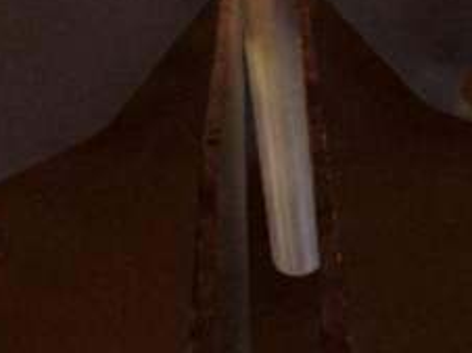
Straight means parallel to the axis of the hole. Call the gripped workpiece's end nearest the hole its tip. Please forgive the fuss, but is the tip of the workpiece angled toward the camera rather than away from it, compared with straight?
Yes
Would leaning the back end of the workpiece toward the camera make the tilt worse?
No
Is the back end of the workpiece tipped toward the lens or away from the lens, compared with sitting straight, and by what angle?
Away from the lens, 6°
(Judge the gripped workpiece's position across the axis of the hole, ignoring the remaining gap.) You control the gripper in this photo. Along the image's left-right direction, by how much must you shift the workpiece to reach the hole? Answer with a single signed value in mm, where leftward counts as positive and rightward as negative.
-5.2 mm
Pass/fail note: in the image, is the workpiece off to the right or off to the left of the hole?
Off to the left
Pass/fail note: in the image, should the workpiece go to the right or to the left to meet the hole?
To the right
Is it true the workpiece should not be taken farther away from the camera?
Yes
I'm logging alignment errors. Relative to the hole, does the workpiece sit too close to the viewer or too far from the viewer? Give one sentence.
It sits too far from the viewer.
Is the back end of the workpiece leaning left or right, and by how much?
Left, 9°
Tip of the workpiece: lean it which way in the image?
Left
